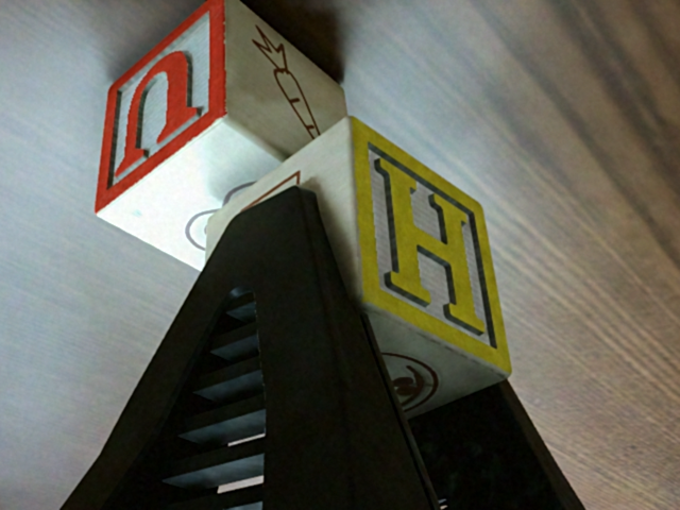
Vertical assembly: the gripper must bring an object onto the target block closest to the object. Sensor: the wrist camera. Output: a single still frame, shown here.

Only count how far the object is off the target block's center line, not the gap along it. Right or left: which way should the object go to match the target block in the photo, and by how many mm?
Left, 17.6 mm
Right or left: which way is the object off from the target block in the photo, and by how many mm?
Right, 17.6 mm
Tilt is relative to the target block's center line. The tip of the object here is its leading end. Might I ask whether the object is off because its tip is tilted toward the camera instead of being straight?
Yes
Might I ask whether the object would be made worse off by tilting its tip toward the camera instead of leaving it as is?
Yes
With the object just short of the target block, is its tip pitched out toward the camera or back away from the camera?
Out toward the camera
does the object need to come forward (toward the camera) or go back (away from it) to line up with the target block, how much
back, 3.7 mm
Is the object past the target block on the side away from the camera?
No
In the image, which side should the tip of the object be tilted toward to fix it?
Left
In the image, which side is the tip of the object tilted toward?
Right
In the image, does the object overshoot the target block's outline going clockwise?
No.
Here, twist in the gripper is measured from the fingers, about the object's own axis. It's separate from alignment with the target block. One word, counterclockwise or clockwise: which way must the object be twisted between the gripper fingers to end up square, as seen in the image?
clockwise
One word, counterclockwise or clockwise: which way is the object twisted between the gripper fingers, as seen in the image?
counterclockwise
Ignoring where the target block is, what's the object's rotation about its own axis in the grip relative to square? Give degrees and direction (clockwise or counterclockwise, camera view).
5° counterclockwise
